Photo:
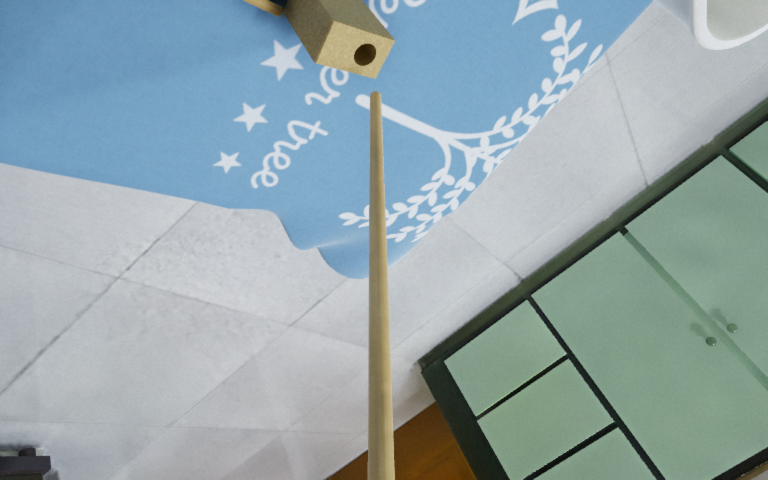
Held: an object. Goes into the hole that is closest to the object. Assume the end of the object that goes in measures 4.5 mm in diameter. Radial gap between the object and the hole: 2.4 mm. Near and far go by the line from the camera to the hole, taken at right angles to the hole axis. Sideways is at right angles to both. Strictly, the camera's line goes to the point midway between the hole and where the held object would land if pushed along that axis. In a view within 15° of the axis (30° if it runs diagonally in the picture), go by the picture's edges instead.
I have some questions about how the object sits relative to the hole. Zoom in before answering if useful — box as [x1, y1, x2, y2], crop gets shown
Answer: [310, 0, 460, 150]
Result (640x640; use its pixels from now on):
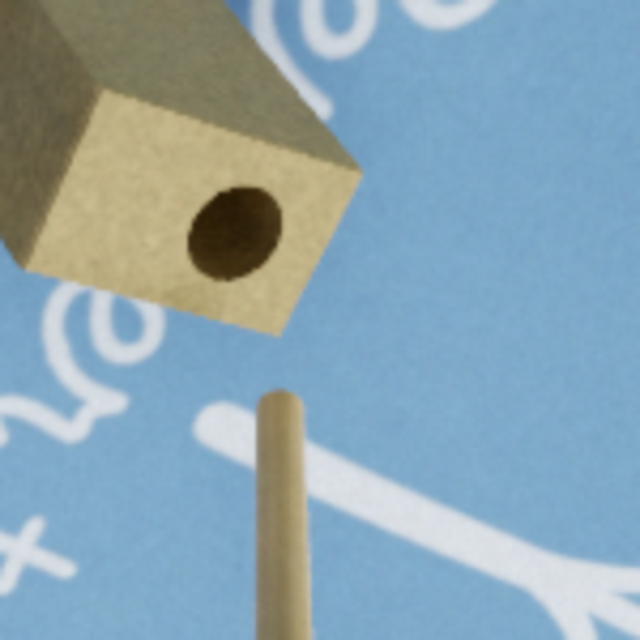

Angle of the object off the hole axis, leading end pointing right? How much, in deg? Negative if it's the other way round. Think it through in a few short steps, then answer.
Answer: Leading end at (279, 406)
20 mm back along its center line: (282, 552)
If it were straight, that would be at (375, 543)
The difference has a component of 81.0 px left
At about 12.23 px/mm, that's 81.0 / 12.23 = 6.6 mm
Its rear end leans asin(6.6 / 20) = 19° that way, so its leading end points right
Answer: 19

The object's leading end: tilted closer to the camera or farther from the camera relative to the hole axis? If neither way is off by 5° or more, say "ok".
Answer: farther

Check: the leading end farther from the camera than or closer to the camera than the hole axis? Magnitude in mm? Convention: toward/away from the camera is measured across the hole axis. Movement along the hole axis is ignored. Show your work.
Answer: Leading end at (279, 406), hole at (235, 234)
Gap along the axis ≈ 14.2 mm
Pushed straight in, it lands at (217, 317)
Its miss has a component of 54.5 px farther from the camera
Scale that way ≈ 8.96 px/mm
Offset = 54.5 / 8.96 = 6.1 mm
Answer: farther, 6.1 mm
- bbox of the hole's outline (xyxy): [187, 185, 282, 281]
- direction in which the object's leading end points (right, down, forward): [-0.02, -0.78, 0.63]
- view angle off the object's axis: 36°
